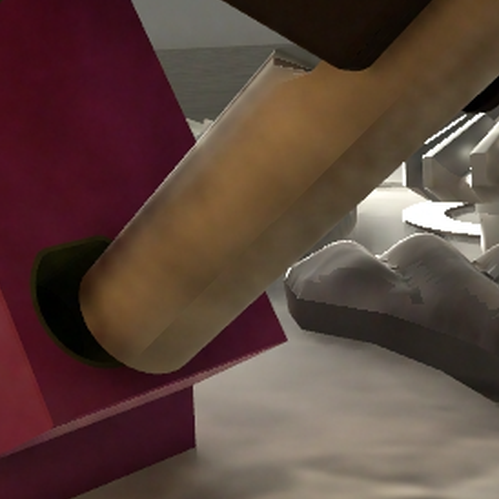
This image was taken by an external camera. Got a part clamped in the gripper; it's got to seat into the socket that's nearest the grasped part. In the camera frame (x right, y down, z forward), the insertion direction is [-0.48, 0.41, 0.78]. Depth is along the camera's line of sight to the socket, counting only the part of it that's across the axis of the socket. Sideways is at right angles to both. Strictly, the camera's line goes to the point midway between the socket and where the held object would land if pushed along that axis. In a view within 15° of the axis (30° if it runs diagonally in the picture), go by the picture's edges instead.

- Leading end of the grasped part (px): (133, 319)
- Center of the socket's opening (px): (94, 297)
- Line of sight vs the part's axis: 46°
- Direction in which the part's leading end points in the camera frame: [-0.43, 0.59, 0.68]
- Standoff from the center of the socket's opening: 4 mm
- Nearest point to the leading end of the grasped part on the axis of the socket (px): (106, 289)
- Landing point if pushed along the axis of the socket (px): (120, 326)
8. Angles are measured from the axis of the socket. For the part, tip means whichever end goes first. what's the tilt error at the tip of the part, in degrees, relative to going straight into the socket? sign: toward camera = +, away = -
+5°
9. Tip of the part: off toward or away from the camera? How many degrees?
Toward, 5°
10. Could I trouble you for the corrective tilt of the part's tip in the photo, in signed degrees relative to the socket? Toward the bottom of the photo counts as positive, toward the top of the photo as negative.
-11°
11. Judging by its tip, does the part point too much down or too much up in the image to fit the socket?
down
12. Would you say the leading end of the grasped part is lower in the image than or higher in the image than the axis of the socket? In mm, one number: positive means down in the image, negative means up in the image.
6
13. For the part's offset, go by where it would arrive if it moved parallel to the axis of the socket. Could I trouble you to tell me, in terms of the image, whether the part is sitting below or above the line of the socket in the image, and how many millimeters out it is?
Below, 6 mm
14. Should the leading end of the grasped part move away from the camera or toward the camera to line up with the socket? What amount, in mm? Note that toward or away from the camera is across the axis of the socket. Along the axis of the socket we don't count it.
Toward, 1 mm
